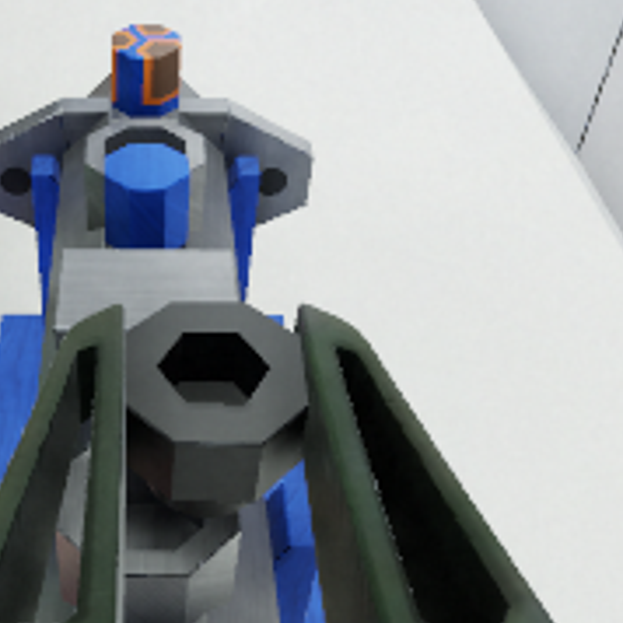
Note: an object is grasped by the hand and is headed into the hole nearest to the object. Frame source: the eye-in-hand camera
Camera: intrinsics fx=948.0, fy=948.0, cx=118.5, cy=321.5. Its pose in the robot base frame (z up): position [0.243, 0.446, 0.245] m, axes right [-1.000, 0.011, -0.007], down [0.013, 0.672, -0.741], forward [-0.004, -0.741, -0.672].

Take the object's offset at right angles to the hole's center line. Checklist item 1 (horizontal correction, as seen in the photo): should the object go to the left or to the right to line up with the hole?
Left
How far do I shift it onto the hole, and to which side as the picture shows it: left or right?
7.8 mm to the left
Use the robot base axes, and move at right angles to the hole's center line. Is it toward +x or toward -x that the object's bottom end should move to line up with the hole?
+x
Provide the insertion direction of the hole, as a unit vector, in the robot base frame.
[0.00, 0.00, -1.00]
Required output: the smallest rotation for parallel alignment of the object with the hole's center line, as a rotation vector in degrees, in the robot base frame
[1, 0, 0]
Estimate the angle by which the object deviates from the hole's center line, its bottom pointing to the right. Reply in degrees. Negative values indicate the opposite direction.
0
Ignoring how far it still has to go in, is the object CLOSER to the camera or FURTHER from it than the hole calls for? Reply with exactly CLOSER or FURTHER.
FURTHER
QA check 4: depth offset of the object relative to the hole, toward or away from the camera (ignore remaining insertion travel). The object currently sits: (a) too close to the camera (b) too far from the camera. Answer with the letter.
b
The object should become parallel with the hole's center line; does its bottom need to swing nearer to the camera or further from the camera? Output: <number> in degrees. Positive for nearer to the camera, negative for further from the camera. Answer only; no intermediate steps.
1
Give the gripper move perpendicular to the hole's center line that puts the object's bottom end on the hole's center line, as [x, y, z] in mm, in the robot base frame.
[7.9, 1.1, 0.0]
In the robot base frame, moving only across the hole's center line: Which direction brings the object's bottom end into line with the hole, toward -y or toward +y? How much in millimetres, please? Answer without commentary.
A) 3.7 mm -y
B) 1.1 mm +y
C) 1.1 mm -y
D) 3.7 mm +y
B
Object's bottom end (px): x=203, y=469
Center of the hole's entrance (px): x=147, y=497
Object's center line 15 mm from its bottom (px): x=210, y=398
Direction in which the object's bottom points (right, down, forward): [0.00, 0.72, 0.69]
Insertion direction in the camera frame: [0.01, 0.74, 0.67]
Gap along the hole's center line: 5.0 mm
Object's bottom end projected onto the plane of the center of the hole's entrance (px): x=202, y=491
